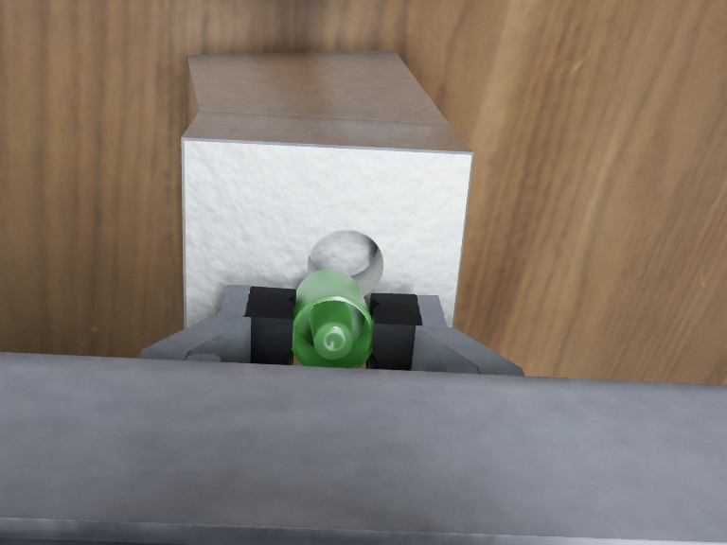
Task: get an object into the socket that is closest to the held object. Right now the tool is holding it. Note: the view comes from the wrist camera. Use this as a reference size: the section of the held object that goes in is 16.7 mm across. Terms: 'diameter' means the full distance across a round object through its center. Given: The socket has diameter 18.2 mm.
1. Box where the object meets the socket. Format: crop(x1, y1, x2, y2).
crop(190, 170, 420, 400)
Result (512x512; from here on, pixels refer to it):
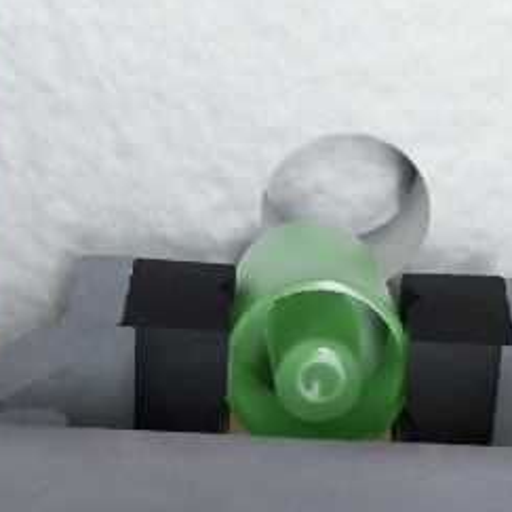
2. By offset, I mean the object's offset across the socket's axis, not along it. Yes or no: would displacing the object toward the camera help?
Yes
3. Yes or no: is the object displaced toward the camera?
No
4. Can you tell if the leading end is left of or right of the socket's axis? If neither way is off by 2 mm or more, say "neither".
Left
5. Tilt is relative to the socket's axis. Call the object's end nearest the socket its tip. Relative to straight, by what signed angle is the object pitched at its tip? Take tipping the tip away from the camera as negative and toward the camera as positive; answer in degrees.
-6°
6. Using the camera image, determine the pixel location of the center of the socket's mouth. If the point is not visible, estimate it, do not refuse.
(345, 213)
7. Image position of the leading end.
(307, 292)
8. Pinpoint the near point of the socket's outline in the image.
(338, 132)
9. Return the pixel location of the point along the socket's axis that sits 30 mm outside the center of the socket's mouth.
(360, 327)
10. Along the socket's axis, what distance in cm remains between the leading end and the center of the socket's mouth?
1.1 cm
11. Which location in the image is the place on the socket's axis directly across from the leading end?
(350, 249)
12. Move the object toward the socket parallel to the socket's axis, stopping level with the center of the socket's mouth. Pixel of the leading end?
(305, 253)
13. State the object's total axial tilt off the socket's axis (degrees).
6
